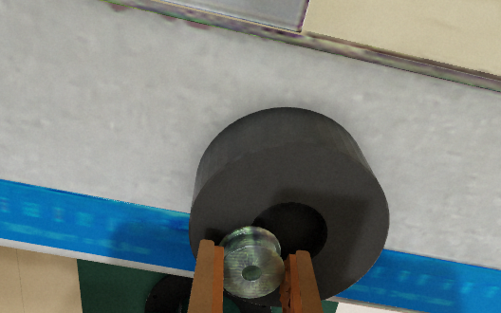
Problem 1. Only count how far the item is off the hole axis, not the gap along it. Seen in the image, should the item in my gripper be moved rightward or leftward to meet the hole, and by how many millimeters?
Rightward, 13.0 mm

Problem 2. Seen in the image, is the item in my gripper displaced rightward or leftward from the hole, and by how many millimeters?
Leftward, 13.0 mm

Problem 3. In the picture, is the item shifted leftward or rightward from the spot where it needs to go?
It's shifted leftward.

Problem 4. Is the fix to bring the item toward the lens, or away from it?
Toward the lens, 3.9 mm.

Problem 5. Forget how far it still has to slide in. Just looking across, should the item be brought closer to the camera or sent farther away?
closer

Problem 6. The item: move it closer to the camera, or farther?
Closer

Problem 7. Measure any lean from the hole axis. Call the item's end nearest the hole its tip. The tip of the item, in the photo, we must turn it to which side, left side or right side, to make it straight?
right

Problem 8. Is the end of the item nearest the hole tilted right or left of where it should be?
left
